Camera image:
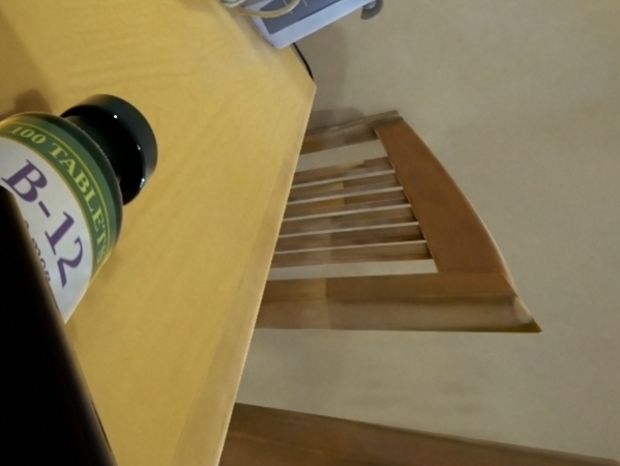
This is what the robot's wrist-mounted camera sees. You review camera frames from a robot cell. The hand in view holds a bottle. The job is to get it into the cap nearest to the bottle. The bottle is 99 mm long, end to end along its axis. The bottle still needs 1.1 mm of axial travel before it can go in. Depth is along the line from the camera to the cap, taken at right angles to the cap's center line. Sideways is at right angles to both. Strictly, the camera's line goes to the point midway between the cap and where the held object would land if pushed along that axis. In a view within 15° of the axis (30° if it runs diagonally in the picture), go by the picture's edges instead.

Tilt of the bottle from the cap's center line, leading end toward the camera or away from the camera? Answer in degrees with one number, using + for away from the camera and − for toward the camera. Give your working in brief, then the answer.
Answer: Leading end at (84, 156)
30 mm back along its center line: (36, 200)
If it were straight, that would be at (35, 200)
The difference has a component of 0.8 px toward the camera
At about 2.43 px/mm, that's 0.8 / 2.43 = 0.3 mm
Its back end leans asin(0.3 / 30) = 1° that way, so its leading end points away from the camera
Answer: 1
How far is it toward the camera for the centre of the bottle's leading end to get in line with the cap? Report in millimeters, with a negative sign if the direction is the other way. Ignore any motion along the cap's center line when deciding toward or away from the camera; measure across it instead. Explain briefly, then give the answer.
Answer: Leading end at (84, 156), cap at (92, 158)
Gap along the axis ≈ 1.1 mm
Pushed straight in, it lands at (85, 155)
Its miss has a component of 3.7 px away from the camera
Scale that way ≈ 2.19 px/mm
Offset = 3.7 / 2.19 = 1.7 mm
Answer: 1.7
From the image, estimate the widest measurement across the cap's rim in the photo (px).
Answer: 90 px
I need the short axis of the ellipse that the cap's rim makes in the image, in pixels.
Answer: 68 px
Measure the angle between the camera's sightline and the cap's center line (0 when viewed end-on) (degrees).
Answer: 38°
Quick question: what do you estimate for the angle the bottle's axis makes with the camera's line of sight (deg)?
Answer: 39°
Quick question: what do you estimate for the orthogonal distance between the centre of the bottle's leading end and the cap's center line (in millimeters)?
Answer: 3.0 mm
